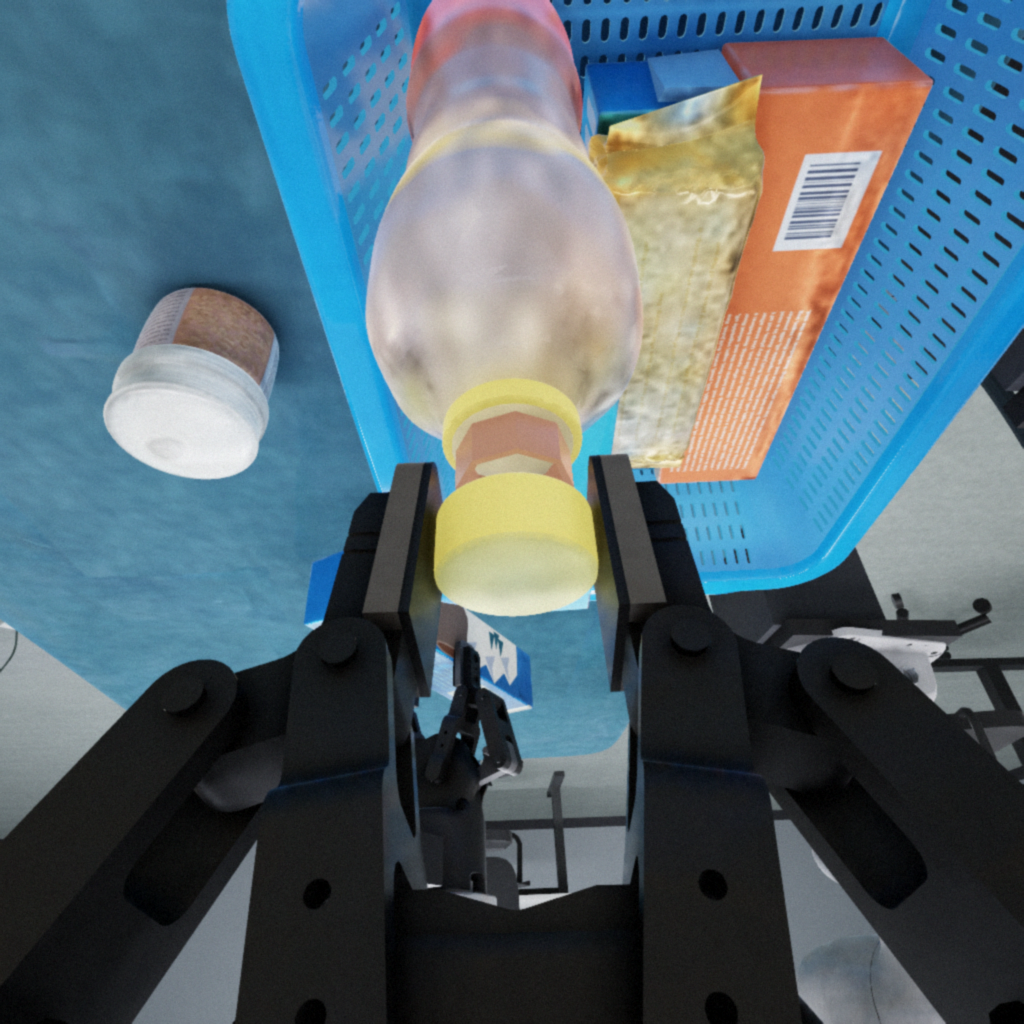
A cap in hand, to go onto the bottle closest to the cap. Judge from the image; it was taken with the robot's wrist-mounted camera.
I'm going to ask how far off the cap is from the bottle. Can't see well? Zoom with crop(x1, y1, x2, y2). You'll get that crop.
crop(420, 400, 660, 640)
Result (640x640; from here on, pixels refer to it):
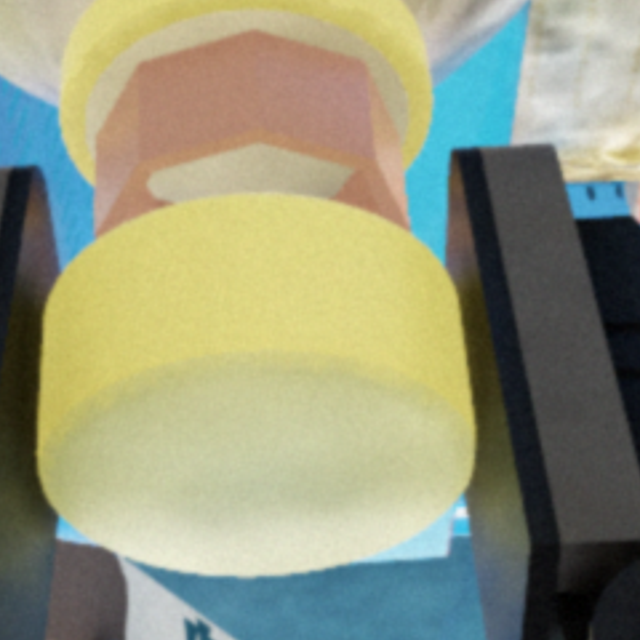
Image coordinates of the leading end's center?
(250, 315)
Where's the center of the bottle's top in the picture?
(252, 234)
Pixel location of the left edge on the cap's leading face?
(45, 325)
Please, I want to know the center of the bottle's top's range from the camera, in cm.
12.8 cm
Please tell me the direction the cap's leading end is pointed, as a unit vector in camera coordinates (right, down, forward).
[-0.04, -0.81, 0.59]
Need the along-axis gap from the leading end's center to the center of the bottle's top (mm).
10.0 mm
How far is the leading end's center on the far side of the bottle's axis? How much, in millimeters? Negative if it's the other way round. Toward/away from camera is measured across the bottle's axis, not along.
-3.6
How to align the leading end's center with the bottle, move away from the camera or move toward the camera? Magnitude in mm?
Away, 3.6 mm
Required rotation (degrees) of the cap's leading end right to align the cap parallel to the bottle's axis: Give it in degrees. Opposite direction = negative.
-0.2
